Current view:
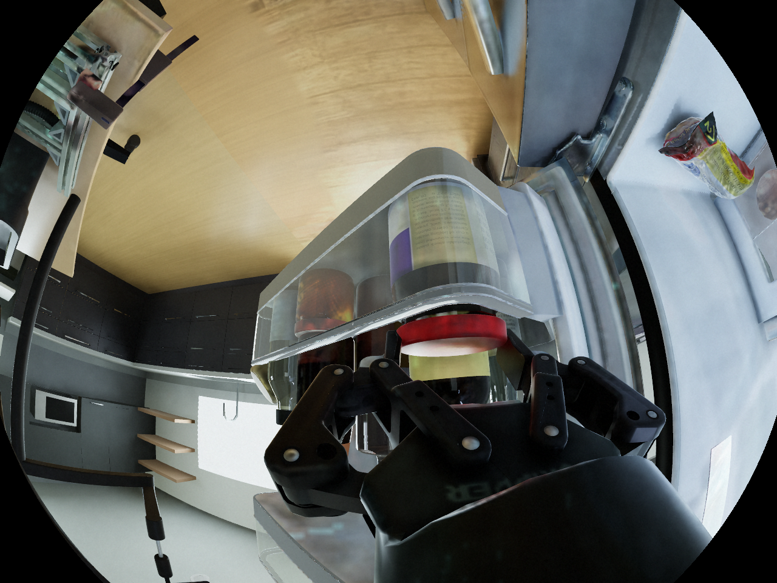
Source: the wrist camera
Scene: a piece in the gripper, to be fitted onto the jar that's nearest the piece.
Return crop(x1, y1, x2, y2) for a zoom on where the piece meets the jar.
crop(300, 230, 500, 430)
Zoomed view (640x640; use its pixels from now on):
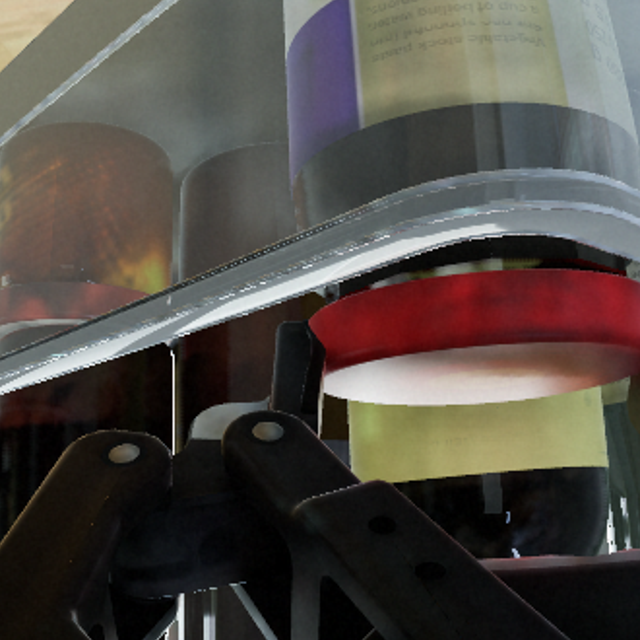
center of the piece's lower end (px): (482, 319)
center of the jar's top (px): (480, 308)
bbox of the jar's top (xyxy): [327, 260, 630, 342]
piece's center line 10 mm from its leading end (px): (486, 374)
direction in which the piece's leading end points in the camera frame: [-0.01, -0.93, 0.37]
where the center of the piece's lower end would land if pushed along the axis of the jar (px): (481, 303)
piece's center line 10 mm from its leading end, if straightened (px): (487, 374)
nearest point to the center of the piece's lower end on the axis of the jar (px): (481, 324)
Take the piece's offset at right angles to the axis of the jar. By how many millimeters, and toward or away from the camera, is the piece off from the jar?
3.5 mm toward the camera.
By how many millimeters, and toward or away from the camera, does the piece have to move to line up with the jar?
3.5 mm away from the camera.
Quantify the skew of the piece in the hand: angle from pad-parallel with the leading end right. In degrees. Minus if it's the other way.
-0.4
